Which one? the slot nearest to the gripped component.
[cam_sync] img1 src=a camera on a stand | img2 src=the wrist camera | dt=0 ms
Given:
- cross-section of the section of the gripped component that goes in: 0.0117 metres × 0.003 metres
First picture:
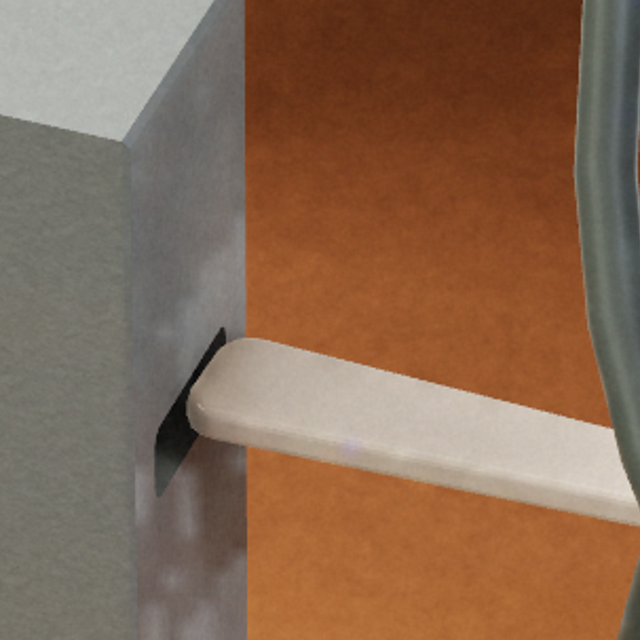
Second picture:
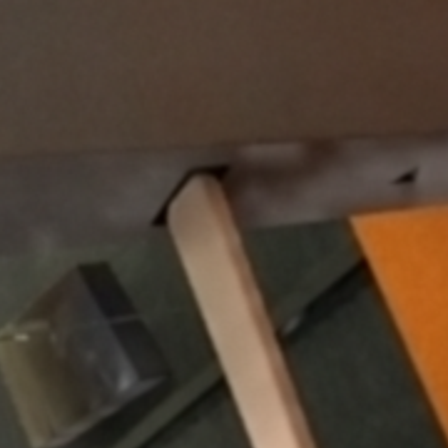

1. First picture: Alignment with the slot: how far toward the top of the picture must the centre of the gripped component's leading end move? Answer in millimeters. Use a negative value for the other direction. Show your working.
Leading end at [202, 380], slot at [190, 412]
Gap along the axis ≈ 0.1 mm
Pushed straight in, it lands at [201, 380]
Its miss has a component of 33.2 px toward the top of the picture
Scale that way ≈ 12.19 px/mm
Offset = 33.2 / 12.19 = 2.7 mm
Answer: -2.7

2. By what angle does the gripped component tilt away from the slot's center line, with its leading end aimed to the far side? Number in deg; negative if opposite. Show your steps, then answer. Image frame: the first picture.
If it were straight, the gripped component would be seen about 73° from end-on
It's seen about 72° from end-on
Its rear end leans 73 - 72 = 1° to the near side, so its leading end points to the far side
Answer: 1

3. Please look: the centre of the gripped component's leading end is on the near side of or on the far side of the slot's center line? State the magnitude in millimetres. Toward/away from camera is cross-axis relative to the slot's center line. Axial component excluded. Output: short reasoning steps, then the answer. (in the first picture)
The first picture: leading end at [202, 380], slot at [190, 412]
The second picture: leading end at [187, 189], slot at [189, 196]
Let g be the gap along the axis, d the offset away from the first picture's camera, and s the offset downward in the first picture
s ≈ -2.7 mm
In the first picture it looks 0.4 mm out along the axis: 0.96 g + 0.29 d = 0.4
In the second picture it looks 0.2 mm across the axis (right is positive): 0.97 d + 0.24 s = 0.2
Solving: g = 0.2 mm, d = 0.9 mm
Answer: Far side, 0.9 mm
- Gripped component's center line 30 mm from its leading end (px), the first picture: [548, 460]
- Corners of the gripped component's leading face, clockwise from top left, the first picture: [227, 330], [227, 360], [178, 431], [177, 401]
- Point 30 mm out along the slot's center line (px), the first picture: [538, 493]
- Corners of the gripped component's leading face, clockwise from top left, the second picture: [195, 169], [213, 168], [179, 208], [163, 208]
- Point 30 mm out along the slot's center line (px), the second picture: [266, 387]
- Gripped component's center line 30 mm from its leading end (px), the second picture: [260, 384]
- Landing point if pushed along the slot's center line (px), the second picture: [187, 188]

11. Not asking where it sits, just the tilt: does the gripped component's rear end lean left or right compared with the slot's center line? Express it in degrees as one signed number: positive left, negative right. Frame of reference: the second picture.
1
